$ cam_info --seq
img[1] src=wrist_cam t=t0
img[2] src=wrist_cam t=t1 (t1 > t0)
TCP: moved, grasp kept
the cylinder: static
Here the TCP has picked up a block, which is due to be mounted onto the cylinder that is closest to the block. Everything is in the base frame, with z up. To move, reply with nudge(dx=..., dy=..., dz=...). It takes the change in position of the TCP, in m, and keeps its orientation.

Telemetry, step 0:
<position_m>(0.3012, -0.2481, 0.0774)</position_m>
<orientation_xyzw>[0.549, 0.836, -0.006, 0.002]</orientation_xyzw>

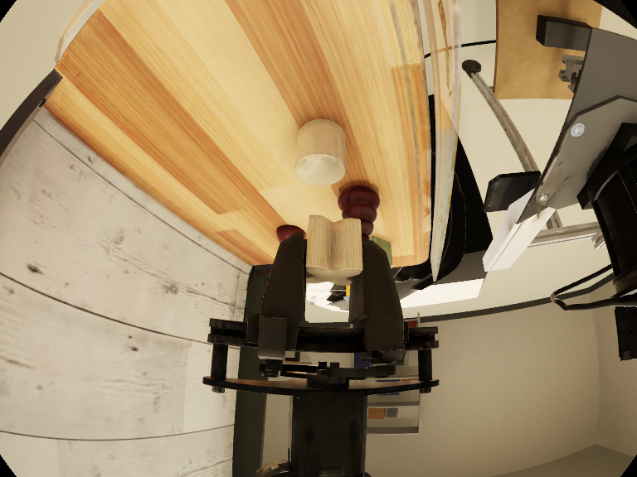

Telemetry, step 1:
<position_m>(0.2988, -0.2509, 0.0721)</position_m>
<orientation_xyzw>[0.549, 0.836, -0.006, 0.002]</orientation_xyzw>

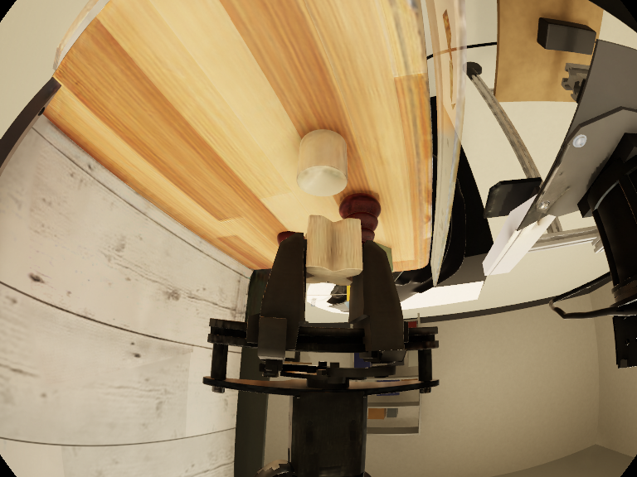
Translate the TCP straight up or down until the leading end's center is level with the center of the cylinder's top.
nudge(dx=0.0000, dy=0.0000, dz=-0.0318)
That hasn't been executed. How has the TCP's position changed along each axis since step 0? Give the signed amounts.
(-0.0024, -0.0028, -0.0053)
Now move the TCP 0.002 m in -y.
nudge(dx=0.0000, dy=-0.0020, dz=0.0000)
